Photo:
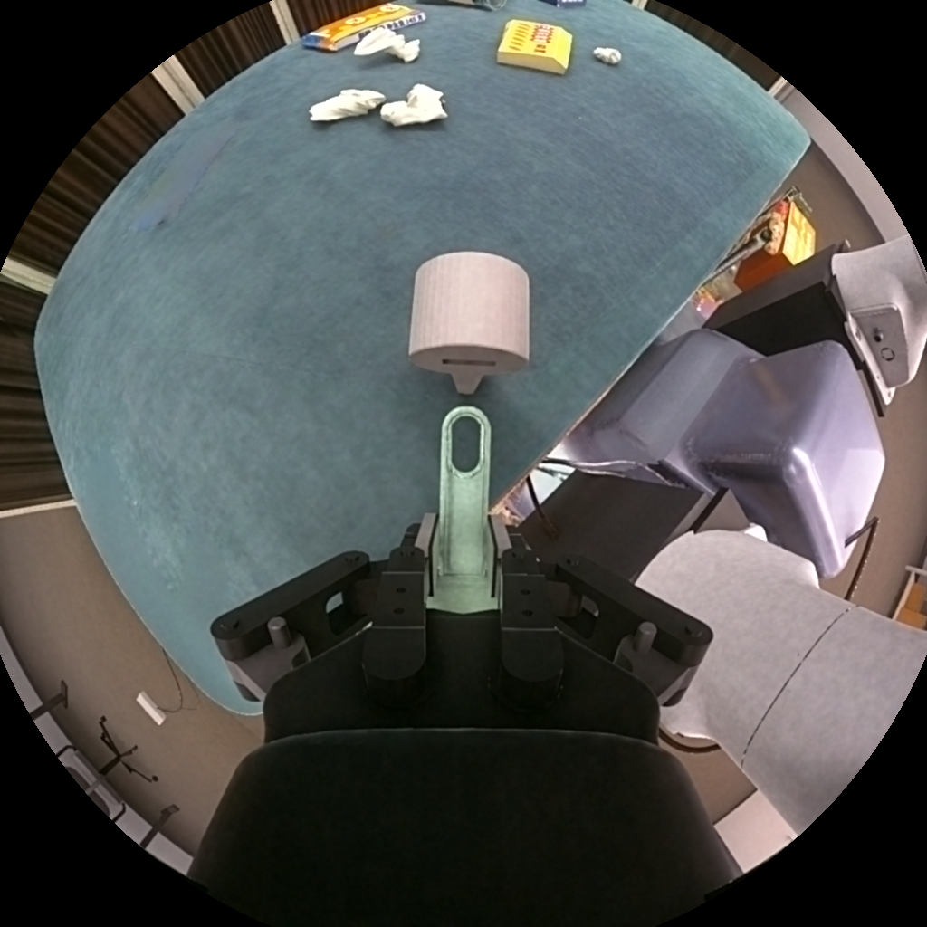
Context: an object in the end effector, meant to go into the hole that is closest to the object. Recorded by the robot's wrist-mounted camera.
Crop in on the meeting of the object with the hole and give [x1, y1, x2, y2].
[340, 320, 640, 620]
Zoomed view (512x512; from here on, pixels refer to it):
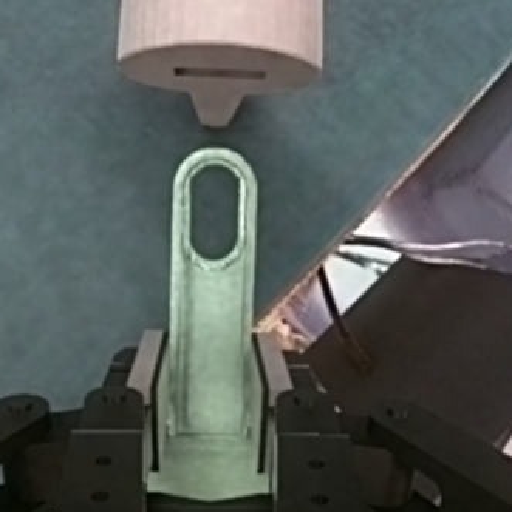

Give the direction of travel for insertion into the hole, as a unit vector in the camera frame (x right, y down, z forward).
[0.04, -1.00, -0.04]

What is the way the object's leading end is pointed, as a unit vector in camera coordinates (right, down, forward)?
[0.03, -0.98, -0.22]

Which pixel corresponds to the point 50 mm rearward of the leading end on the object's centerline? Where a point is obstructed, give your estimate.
[210, 339]

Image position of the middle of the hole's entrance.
[219, 73]

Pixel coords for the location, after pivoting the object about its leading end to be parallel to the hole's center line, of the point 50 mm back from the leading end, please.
[207, 349]

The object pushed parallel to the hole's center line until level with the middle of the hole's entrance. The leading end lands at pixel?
[219, 79]

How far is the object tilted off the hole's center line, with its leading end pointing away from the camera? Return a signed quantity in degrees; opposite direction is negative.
-10

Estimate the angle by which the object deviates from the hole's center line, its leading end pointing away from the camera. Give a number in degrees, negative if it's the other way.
-10

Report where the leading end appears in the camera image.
[216, 147]

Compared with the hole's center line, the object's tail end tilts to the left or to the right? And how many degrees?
Right, 1°

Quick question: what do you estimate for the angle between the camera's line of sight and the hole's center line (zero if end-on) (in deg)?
76°

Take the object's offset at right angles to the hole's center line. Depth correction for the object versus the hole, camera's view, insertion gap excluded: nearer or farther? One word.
nearer

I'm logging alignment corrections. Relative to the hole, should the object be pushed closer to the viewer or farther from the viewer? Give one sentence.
It should be pushed closer to the viewer.

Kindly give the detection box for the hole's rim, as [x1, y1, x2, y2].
[171, 67, 267, 79]

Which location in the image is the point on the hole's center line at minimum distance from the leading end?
[216, 144]

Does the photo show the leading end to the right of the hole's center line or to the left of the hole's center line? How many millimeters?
Right, 0.1 mm
